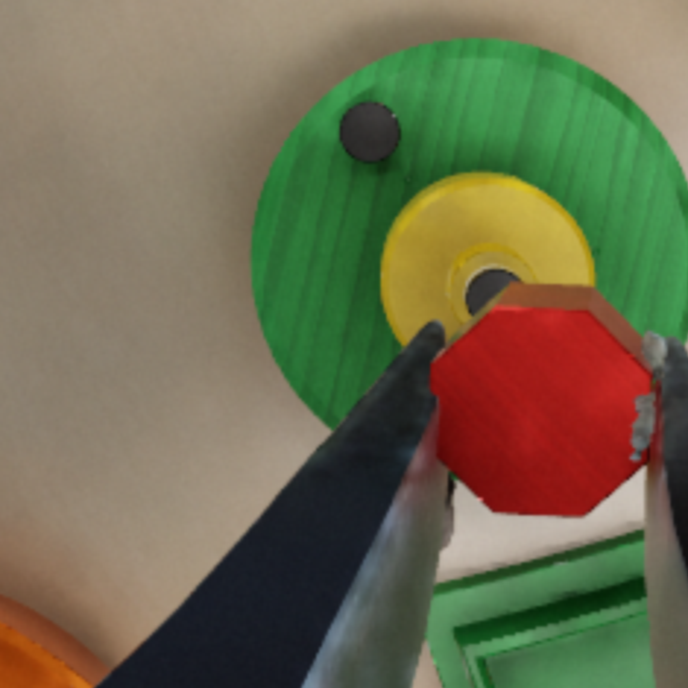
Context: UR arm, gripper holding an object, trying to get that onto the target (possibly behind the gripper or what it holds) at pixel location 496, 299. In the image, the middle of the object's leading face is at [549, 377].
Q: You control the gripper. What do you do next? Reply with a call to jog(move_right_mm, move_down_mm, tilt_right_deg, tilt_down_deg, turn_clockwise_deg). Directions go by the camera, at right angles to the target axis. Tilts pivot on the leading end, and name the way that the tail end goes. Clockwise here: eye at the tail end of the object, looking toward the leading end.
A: jog(-2.5, -2.7, 12, 1, 0)
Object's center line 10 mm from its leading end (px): [543, 402]
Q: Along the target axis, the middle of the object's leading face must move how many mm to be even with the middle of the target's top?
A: Hard to tell from nearly end-on: probably 18 to 33 mm. A side view would settle it.
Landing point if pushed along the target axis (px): [516, 319]
